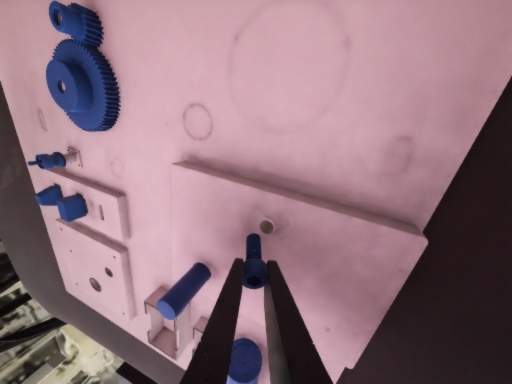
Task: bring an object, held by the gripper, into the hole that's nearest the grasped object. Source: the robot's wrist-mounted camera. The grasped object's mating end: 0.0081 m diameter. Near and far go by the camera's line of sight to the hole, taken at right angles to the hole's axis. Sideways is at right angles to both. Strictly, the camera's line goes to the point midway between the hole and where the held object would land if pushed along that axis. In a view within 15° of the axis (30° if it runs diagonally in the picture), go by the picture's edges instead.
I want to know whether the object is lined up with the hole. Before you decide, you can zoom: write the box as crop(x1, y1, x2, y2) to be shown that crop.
crop(200, 210, 300, 310)
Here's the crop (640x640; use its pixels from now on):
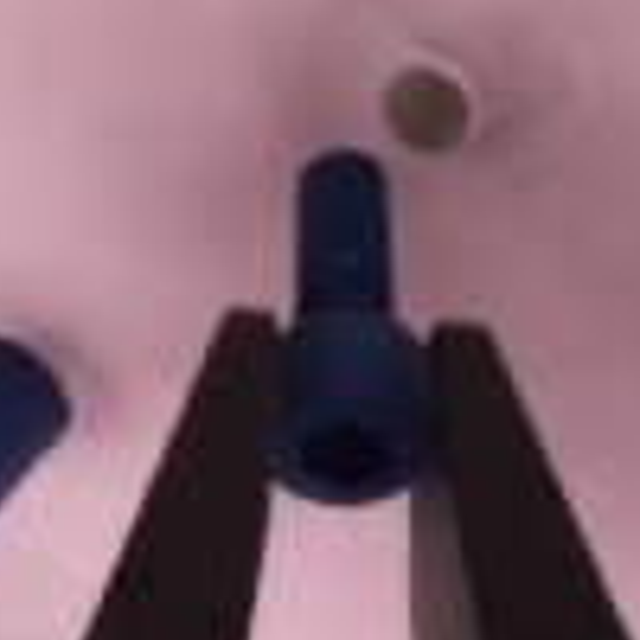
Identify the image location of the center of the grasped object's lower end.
(342, 178)
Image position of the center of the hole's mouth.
(425, 111)
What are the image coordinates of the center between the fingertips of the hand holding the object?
(331, 340)
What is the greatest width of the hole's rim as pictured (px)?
96
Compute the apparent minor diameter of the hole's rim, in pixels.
78
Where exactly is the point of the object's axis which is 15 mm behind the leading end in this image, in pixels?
(344, 310)
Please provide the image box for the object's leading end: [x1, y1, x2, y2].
[296, 144, 387, 212]
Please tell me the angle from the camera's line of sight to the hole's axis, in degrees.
35
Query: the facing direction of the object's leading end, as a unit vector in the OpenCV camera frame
[-0.02, -0.50, 0.86]
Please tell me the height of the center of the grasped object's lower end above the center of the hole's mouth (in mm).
9.0
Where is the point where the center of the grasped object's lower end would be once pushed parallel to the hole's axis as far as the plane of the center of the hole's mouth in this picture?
(378, 130)
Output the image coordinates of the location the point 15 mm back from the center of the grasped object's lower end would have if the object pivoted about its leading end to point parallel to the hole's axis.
(270, 274)
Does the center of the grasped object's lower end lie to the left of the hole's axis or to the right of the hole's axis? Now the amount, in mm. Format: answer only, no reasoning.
2.6 mm left
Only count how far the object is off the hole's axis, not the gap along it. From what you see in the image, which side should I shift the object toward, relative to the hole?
The right
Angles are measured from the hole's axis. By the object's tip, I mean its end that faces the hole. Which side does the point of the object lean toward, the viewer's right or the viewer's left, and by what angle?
The viewer's left, 25°
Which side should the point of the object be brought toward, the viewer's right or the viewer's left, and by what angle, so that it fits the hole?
The viewer's right, 25°
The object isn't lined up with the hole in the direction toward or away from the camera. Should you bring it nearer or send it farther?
Nearer
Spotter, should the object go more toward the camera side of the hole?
Yes
